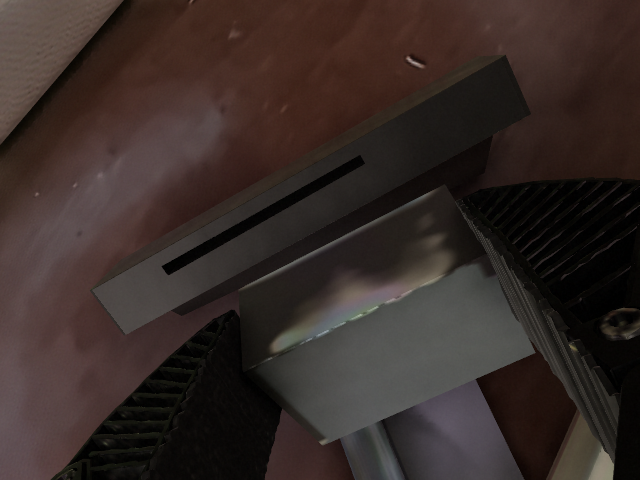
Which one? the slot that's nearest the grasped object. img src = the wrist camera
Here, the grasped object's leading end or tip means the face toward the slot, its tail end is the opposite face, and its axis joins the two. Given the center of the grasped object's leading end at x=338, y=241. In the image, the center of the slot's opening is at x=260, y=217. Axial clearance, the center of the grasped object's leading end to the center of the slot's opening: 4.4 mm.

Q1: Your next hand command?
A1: Tilt the grasped object's tail end 9 deg left and 19 deg to the near side, pivoting on its leading end. Move the grasped object 19.7 mm left and 2.6 mm to the near side. Then push it straight in.
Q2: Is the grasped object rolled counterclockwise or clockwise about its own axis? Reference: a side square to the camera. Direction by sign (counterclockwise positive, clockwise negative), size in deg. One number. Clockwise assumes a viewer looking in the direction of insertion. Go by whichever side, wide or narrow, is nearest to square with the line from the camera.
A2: 16
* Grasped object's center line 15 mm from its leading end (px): x=349, y=282
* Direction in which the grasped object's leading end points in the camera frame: [-0.13, -0.61, 0.78]
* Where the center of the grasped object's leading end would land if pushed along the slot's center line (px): x=337, y=235
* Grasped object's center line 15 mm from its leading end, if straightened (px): x=341, y=262
